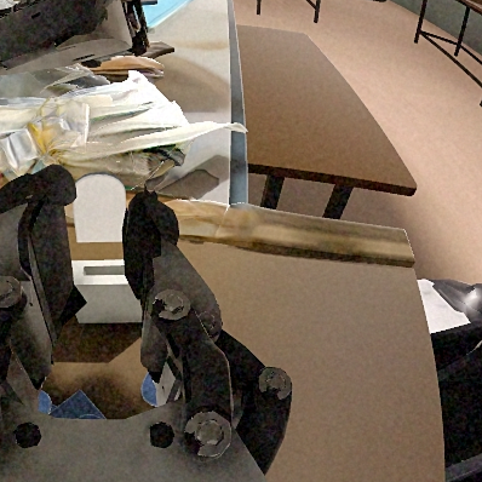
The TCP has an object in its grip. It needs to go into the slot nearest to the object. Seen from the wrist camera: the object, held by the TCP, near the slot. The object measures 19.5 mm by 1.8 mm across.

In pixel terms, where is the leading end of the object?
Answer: [101, 240]
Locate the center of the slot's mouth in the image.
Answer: [107, 270]
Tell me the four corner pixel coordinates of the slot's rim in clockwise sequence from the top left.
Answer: [83, 266], [132, 265], [132, 274], [82, 275]
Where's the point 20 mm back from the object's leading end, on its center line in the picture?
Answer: [99, 208]
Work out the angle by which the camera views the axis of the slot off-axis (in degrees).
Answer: 37
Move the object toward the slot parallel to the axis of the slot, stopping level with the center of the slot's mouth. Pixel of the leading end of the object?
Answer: [109, 280]
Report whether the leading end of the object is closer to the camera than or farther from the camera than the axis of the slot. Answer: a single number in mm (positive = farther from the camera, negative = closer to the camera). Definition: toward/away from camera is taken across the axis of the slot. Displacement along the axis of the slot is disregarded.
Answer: -5.8
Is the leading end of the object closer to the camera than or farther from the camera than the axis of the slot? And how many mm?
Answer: 5.8 mm closer
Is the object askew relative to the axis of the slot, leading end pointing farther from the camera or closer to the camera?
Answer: Farther
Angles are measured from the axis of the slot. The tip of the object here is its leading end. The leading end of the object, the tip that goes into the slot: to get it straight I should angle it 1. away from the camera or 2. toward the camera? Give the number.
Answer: 2
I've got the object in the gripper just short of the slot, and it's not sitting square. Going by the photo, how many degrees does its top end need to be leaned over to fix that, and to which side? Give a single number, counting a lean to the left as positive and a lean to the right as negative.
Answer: 4°
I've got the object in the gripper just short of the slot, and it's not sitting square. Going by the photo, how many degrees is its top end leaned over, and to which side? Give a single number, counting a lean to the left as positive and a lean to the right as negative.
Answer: -4°
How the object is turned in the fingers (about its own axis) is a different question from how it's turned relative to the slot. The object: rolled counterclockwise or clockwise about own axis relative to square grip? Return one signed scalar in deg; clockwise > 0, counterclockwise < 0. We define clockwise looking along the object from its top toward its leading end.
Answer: 0
